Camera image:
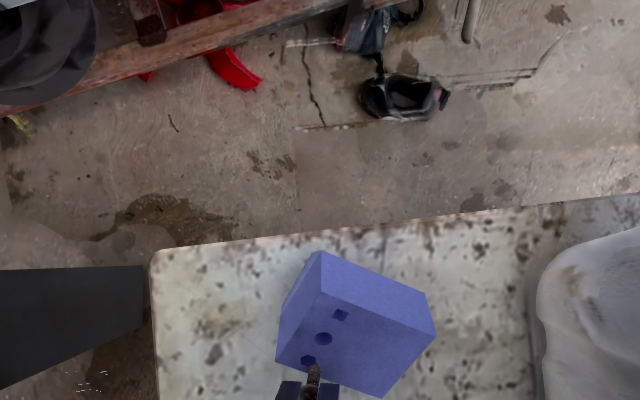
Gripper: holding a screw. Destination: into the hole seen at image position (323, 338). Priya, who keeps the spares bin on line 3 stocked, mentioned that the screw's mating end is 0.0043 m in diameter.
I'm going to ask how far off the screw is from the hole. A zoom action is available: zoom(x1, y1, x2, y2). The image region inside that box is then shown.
zoom(260, 300, 360, 400)
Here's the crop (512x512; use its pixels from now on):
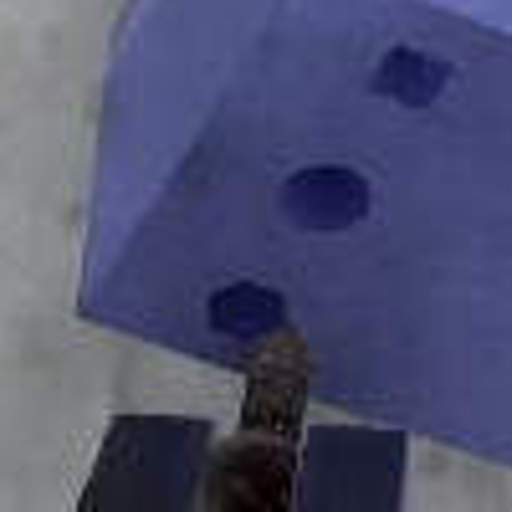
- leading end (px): [286, 328]
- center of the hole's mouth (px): [325, 198]
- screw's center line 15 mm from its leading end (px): [256, 497]
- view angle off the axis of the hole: 46 degrees
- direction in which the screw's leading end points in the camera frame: [0.12, -0.38, 0.92]
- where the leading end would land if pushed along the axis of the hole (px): [286, 292]
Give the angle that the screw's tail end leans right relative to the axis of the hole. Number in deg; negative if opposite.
-6
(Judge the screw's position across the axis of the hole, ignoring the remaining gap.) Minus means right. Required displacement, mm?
-2.6 mm
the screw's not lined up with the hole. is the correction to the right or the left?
to the right
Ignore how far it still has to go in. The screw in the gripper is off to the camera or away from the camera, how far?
Away from the camera, 9.3 mm.
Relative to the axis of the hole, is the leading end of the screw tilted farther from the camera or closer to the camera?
farther
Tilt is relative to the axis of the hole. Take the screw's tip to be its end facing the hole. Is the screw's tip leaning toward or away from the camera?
It's leaning away from the camera.
